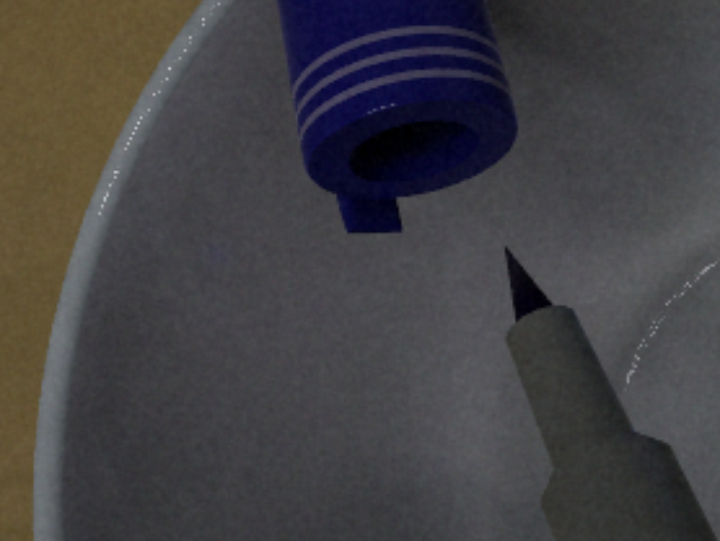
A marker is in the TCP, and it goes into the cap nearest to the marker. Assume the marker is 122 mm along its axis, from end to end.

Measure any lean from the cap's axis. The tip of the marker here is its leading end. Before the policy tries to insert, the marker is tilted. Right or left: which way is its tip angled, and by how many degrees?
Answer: Left, 8 degrees

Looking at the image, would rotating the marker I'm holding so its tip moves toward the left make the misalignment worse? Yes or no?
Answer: Yes

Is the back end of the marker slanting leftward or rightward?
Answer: It slants rightward.

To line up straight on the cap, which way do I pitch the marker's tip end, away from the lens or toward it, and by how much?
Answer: Toward the lens, 12°

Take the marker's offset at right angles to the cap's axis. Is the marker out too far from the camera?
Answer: No

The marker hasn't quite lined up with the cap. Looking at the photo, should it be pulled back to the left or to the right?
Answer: It should be pulled back to the left.

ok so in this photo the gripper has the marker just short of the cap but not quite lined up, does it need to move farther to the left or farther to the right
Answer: farther to the left

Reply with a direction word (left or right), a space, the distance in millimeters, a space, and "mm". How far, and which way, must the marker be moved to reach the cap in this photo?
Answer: left 5.4 mm
